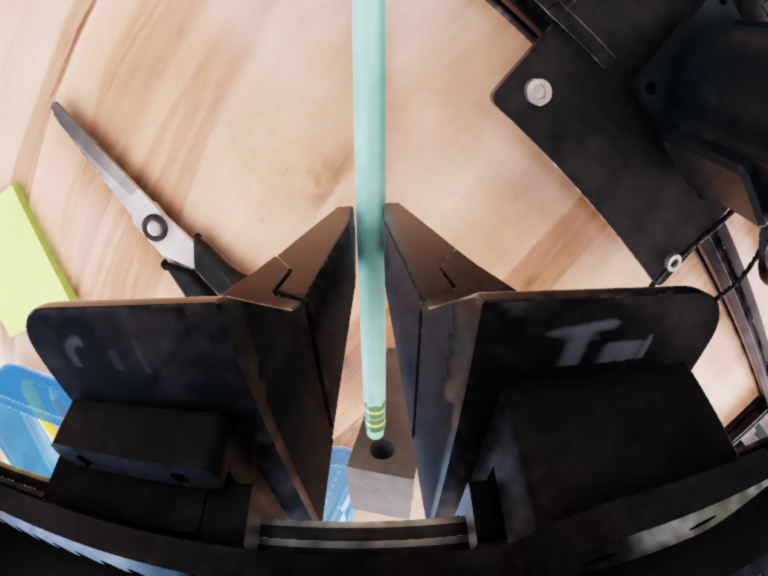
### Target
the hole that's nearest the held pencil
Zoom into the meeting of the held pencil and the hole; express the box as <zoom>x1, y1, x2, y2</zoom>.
<zoom>300, 350, 420, 470</zoom>
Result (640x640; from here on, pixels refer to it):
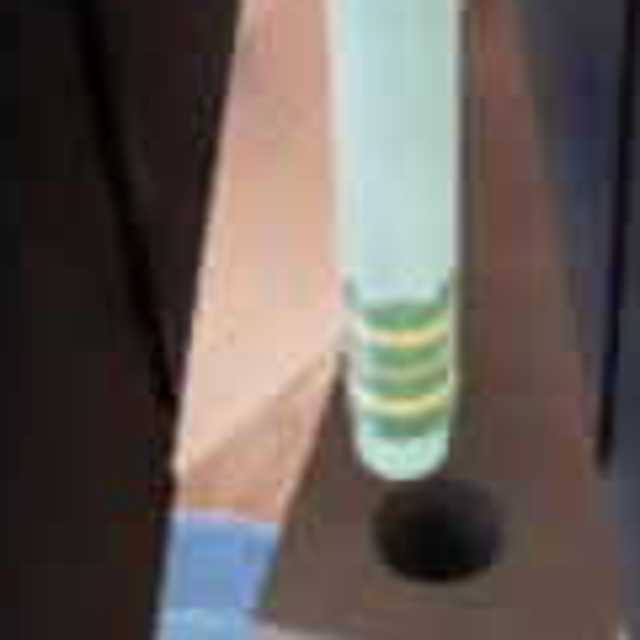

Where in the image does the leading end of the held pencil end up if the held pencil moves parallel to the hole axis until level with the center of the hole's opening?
(404, 527)

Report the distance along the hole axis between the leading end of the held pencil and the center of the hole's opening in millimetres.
9.5 mm

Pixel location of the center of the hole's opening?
(438, 529)

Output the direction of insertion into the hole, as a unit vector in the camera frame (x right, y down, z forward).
[-0.01, 0.85, 0.52]

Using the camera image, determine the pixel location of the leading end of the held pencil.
(402, 450)

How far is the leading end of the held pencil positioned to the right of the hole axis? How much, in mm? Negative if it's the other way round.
-2.5

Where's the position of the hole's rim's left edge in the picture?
(370, 529)

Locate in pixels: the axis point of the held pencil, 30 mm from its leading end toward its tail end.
(395, 142)
